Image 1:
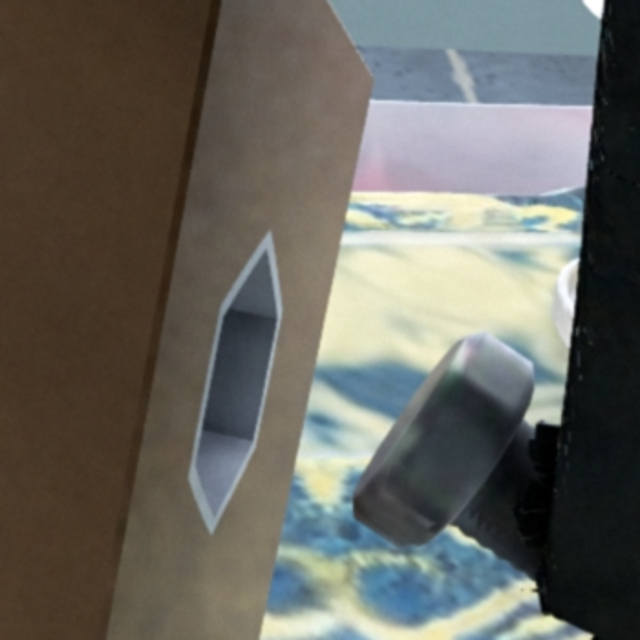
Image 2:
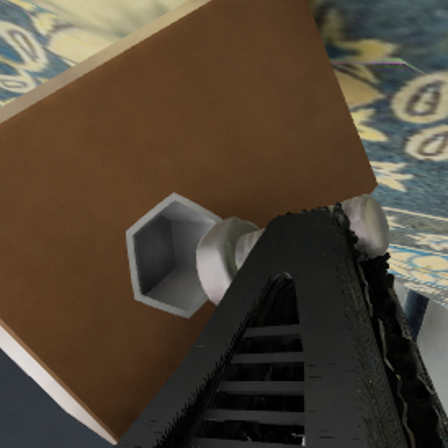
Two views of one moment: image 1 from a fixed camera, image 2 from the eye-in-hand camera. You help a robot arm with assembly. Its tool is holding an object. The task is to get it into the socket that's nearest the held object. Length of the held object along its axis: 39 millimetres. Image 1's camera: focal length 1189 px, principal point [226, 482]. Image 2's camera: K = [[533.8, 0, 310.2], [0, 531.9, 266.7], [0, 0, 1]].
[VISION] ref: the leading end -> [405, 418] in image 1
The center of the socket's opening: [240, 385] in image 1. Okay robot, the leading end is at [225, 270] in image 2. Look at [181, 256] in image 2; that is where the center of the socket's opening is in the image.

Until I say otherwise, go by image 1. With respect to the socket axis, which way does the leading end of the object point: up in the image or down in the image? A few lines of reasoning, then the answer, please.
Leading end at [405, 418]
10 mm back along its center line: [492, 476]
If it were straight, that would be at [510, 440]
The difference has a component of 39.2 px down in the image
At about 10.63 px/mm, that's 39.2 / 10.63 = 3.7 mm
Its back end leans asin(3.7 / 10) = 22° that way, so its leading end points up in the image
Final answer: Up
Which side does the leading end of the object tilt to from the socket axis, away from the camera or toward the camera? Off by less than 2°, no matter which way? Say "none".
Toward
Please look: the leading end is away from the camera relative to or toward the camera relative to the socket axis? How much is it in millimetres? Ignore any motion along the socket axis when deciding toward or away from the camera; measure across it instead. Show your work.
Image 1: leading end at [405, 418], socket at [240, 385]
Image 2: leading end at [225, 270], socket at [181, 256]
Let g be the gap along the axis, d the offset away from image 1's camera, and s the offset downward in image 1
s ≈ -0.3 mm
In image 1 it looks 16.0 mm out along the axis: 0.98 g + 0.21 d = 16.0
In image 2 it looks 1.5 mm across the axis (down is positive): -0.74 d - 0.67 s = 1.5
Solving: g = 16.7 mm, d = -1.8 mm
Final answer: 1.8 mm toward
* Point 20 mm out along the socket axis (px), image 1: [438, 428]
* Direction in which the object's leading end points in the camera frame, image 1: [-0.83, -0.56, 0.02]
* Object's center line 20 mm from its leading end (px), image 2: [298, 248]
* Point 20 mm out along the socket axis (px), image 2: [231, 264]
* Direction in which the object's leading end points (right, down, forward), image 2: [-0.84, 0.24, 0.50]
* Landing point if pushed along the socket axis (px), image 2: [183, 263]
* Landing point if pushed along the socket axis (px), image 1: [237, 381]
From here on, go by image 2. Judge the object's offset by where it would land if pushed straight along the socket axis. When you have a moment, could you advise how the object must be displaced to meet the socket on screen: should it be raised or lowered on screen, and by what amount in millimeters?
Raised, 1.5 mm
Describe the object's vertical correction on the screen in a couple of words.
Move it up
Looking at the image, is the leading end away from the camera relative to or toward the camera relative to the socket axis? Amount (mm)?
0.9 mm away
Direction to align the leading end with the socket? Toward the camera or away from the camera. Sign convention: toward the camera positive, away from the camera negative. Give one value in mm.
+0.9
